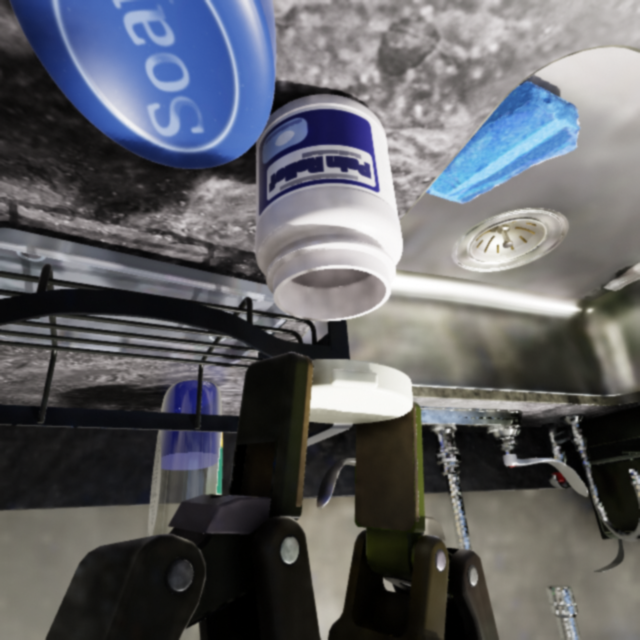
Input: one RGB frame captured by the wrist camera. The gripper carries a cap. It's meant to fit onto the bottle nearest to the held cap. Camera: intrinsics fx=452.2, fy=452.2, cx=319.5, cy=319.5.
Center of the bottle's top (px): (332, 296)
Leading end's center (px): (337, 383)
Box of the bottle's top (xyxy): [273, 265, 391, 321]
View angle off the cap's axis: 73 degrees
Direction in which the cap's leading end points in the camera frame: [0.03, -0.91, 0.41]
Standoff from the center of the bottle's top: 27 mm
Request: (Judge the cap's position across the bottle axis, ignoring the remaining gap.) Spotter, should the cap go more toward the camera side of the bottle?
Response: Yes
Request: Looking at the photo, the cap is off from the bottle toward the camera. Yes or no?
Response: No
